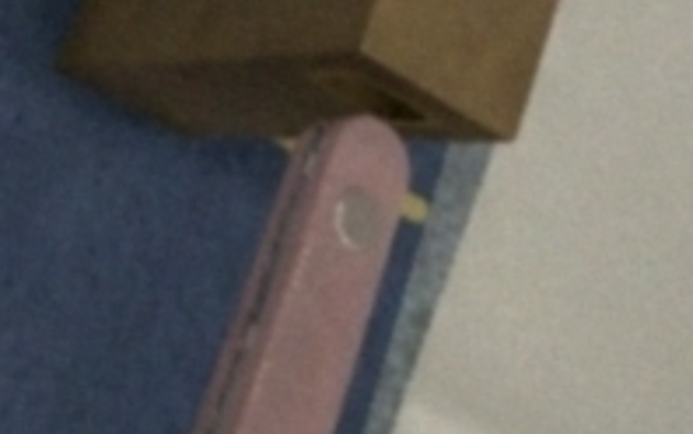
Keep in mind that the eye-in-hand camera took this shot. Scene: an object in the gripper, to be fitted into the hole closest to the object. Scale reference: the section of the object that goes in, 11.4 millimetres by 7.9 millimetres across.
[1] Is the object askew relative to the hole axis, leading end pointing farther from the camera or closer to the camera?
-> Farther
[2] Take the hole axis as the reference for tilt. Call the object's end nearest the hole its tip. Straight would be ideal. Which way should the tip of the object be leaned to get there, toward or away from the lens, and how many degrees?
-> Toward the lens, 10.9°
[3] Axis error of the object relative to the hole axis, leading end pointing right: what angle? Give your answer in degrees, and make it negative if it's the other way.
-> -0.8
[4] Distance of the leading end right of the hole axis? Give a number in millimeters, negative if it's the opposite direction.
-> 0
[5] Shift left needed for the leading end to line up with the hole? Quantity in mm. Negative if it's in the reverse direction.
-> 0
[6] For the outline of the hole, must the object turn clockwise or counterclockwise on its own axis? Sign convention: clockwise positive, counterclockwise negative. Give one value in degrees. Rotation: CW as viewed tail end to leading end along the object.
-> -2.2
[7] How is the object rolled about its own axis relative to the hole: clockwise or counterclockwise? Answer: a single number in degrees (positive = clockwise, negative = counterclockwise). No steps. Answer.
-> 2.2
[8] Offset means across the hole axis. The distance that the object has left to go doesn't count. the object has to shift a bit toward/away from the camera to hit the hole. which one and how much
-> away, 5 mm
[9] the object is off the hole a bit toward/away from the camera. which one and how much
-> toward, 5 mm
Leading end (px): x=364, y=126
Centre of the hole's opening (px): x=372, y=98
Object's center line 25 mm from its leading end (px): x=293, y=341
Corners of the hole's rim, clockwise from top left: x=309, y=76, x=357, y=74, x=435, y=121, x=386, y=121
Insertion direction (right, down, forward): [0.33, -0.89, 0.30]
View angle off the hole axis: 74.3 deg
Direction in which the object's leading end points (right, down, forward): [0.31, -0.82, 0.48]
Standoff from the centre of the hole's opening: 5 mm
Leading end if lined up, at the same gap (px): x=359, y=136
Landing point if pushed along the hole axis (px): x=377, y=88
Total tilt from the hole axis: 10.9 deg
